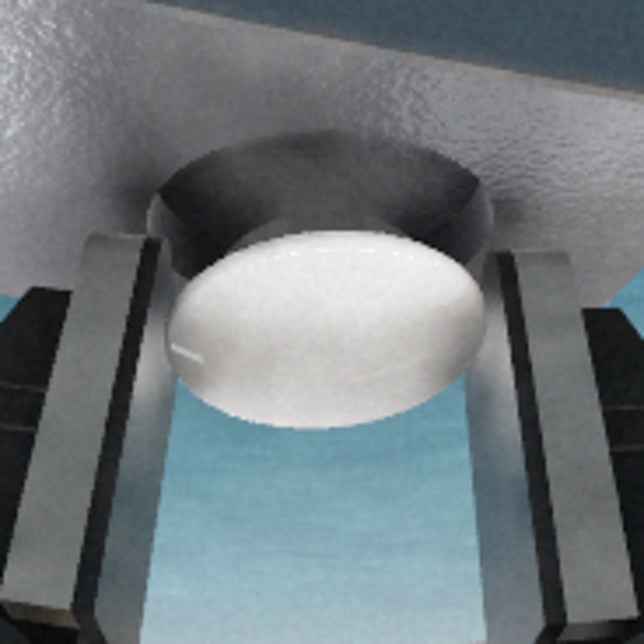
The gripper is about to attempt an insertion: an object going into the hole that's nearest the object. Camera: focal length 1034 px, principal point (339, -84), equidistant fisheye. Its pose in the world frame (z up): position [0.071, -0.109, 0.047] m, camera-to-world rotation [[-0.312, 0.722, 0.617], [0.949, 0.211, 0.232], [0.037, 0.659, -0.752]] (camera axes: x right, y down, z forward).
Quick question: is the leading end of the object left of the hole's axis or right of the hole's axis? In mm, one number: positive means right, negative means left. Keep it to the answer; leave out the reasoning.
0
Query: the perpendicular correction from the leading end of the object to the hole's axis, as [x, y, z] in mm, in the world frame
[-0.6, -0.1, 0.0]
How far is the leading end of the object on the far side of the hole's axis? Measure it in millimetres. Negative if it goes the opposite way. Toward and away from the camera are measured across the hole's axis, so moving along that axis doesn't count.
1
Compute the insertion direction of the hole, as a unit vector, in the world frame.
[0.00, 0.00, -1.00]
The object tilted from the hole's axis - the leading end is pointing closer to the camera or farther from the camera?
farther
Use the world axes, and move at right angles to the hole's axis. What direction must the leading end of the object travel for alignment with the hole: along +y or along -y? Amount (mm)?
0 mm
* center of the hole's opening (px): (320, 233)
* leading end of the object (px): (321, 280)
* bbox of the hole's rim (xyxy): [147, 130, 492, 310]
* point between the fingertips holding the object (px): (322, 357)
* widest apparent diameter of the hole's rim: 346 px
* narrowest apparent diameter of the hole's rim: 178 px
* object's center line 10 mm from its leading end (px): (329, 366)
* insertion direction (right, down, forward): [-0.04, -0.66, 0.75]
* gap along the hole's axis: 5 mm
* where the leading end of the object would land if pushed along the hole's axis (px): (319, 236)
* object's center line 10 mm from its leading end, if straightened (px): (324, 377)
